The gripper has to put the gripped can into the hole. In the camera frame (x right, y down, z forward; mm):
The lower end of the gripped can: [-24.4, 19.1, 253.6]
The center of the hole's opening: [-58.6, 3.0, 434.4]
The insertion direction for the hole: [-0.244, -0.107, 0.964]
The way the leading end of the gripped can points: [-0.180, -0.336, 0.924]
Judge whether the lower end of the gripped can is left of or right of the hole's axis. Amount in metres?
left, 0.011 m
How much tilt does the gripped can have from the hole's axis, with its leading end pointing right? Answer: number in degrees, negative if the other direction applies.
+3.4
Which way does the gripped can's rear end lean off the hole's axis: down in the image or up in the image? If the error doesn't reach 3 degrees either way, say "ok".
down
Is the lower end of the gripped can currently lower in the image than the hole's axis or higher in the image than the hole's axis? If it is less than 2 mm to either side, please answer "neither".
higher
